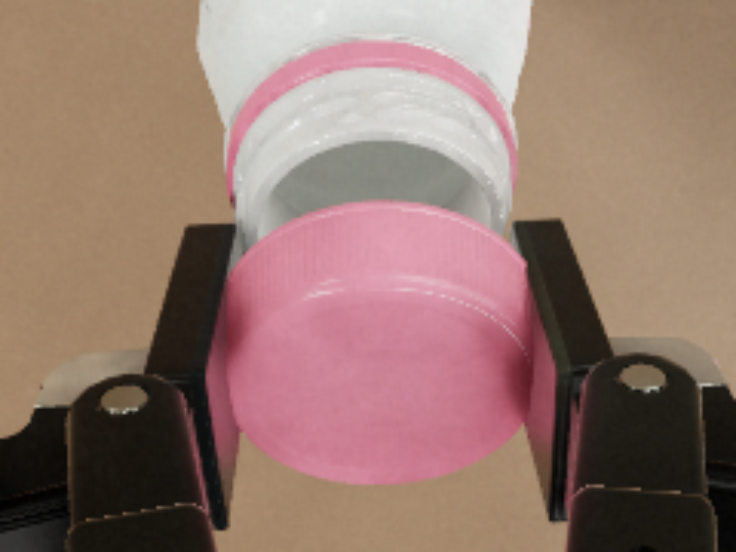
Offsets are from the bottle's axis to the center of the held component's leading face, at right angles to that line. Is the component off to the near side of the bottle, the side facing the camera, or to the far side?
far
